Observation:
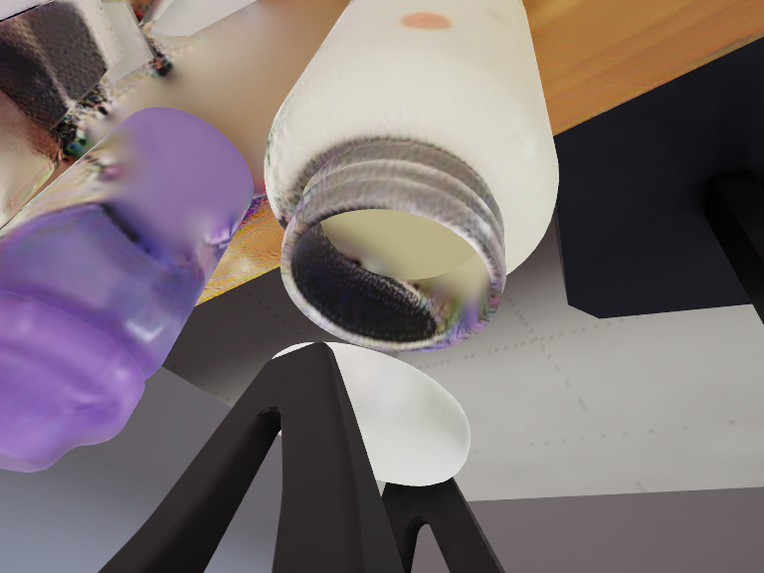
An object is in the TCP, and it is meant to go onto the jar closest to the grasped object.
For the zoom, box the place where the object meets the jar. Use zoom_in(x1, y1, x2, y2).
zoom_in(130, 140, 520, 530)
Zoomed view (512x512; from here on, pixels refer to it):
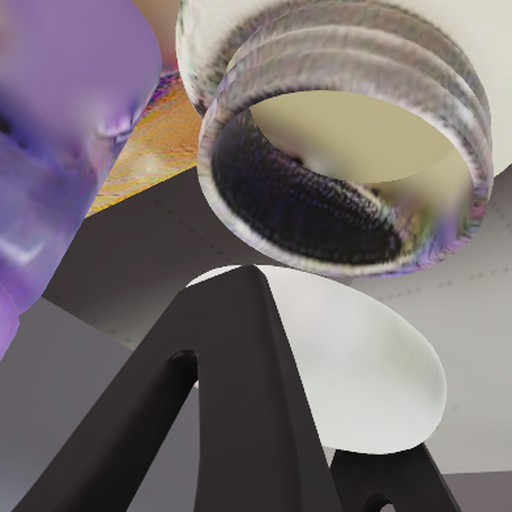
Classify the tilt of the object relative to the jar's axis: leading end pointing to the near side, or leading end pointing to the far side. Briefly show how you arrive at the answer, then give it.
If it were straight, the object would be seen about 62° from end-on
It's seen about 68° from end-on
Its tail end leans 68 - 62 = 6° to the far side, so its leading end points to the near side
Answer: Near side
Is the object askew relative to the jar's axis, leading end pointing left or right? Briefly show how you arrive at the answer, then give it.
Leading end at (316, 327)
10 mm back along its center line: (298, 378)
If it were straight, that would be at (306, 378)
The difference has a component of 8.3 px left
At about 5.71 px/mm, that's 8.3 / 5.71 = 1.5 mm
Its tail end leans asin(1.5 / 10) = 9° that way, so its leading end points right
Answer: Right
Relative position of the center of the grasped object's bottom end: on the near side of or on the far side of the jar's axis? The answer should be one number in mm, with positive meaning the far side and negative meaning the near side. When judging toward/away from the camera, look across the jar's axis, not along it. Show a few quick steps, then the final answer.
Leading end at (316, 327), jar at (338, 196)
Gap along the axis ≈ 10.1 mm
Pushed straight on, it lands at (324, 282)
Its miss has a component of 85.4 px to the far side
Scale that way ≈ 3.28 px/mm
Offset = 85.4 / 3.28 = 26.0 mm
Answer: 26.0
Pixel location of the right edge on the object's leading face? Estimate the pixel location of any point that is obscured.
(435, 368)
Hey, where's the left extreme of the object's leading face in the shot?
(202, 288)
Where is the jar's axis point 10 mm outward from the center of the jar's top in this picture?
(329, 245)
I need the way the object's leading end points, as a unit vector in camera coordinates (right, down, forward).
[0.30, -0.76, 0.57]
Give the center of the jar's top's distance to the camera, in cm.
9.3 cm
